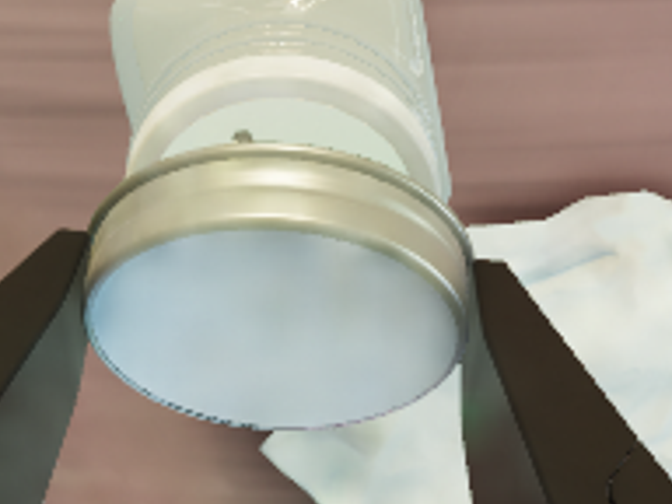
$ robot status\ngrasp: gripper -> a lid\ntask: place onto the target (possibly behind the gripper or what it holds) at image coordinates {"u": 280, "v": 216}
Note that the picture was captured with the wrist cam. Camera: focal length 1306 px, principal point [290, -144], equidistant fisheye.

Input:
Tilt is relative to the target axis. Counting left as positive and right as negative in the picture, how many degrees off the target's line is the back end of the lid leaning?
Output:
1.7°
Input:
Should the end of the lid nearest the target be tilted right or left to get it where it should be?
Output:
left
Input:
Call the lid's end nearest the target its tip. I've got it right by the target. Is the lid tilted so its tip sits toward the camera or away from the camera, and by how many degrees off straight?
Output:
Tip toward the camera, 17.1°
